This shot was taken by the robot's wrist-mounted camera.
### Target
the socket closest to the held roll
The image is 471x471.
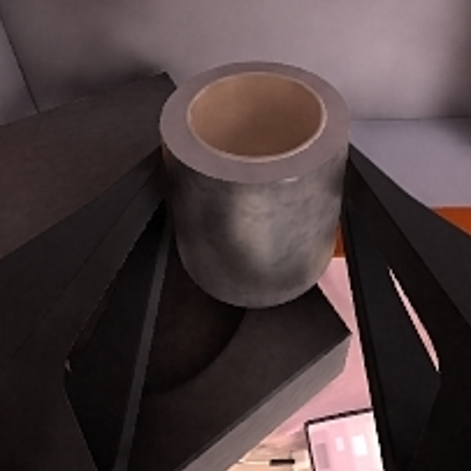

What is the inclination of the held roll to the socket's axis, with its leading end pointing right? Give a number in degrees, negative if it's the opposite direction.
-1
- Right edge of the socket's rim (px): (251, 255)
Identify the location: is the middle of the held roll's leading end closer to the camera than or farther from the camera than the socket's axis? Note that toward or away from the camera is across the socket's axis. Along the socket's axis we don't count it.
Farther
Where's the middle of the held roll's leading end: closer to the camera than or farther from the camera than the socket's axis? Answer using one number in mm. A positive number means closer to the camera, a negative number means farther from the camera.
-6.2
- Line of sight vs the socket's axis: 31 deg
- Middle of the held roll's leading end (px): (256, 226)
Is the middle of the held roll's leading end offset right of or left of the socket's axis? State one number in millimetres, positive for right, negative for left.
28.9
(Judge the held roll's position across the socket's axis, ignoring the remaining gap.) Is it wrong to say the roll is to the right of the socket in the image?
No
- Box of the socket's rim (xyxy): [52, 195, 252, 398]
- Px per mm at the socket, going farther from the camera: 3.7
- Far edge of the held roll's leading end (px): (242, 168)
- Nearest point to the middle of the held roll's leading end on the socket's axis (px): (155, 269)
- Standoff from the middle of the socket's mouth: 3.1 mm
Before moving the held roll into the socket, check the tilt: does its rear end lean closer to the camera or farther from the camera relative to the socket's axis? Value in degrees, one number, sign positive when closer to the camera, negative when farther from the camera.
-3
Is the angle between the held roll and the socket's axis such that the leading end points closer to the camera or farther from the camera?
Closer
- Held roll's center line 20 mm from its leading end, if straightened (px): (256, 180)
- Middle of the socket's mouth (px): (156, 276)
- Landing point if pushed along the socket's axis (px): (257, 233)
